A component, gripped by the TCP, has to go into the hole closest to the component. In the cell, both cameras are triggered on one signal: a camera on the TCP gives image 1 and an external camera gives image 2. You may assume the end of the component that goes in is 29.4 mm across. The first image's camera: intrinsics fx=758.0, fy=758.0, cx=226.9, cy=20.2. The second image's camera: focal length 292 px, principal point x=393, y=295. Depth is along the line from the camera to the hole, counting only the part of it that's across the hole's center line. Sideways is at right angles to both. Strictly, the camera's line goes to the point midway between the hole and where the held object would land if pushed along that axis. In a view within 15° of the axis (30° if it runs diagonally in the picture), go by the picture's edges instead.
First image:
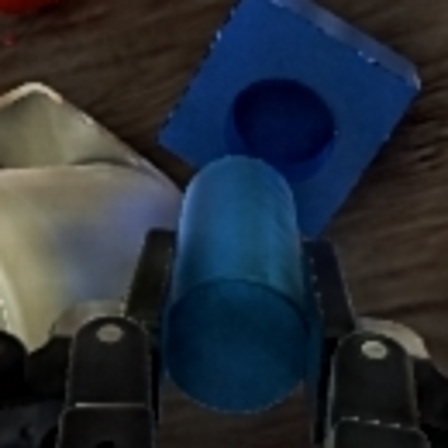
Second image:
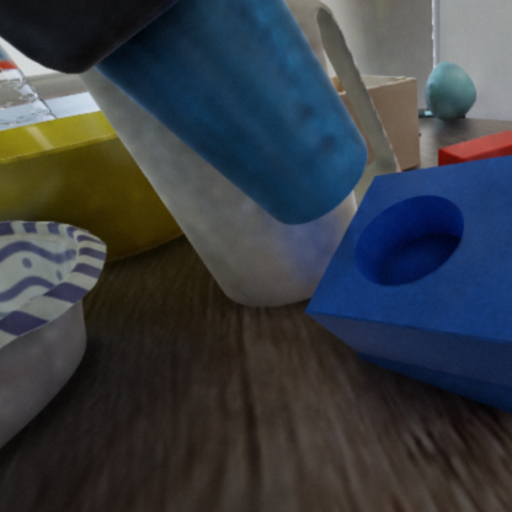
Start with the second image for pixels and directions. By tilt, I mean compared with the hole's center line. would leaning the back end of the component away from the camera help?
yes
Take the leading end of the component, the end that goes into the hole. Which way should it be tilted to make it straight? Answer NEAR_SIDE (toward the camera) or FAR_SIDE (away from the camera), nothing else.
NEAR_SIDE
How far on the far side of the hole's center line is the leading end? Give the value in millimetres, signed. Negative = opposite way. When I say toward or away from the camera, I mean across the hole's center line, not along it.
11.4
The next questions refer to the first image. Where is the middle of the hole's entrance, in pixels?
x=279, y=132
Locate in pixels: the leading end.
x=239, y=206
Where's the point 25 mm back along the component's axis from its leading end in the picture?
x=237, y=254
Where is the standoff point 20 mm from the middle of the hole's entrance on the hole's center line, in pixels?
x=271, y=156
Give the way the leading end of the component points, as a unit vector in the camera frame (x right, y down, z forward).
[0.03, -0.21, 0.98]
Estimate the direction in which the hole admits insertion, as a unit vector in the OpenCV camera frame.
[0.17, -0.19, 0.97]
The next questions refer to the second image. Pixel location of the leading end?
x=316, y=177
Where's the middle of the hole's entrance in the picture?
x=405, y=236
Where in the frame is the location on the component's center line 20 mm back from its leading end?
x=253, y=101
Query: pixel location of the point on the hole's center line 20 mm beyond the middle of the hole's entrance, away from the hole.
x=373, y=177
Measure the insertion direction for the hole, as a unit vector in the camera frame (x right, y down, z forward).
[0.40, 0.52, 0.75]
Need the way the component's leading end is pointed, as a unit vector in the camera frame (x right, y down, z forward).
[0.40, 0.39, 0.83]
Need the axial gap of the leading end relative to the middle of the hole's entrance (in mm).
22.4 mm
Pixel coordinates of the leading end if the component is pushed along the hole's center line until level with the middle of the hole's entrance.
x=360, y=237
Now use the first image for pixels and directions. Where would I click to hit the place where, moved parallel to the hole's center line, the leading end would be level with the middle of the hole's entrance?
x=250, y=174
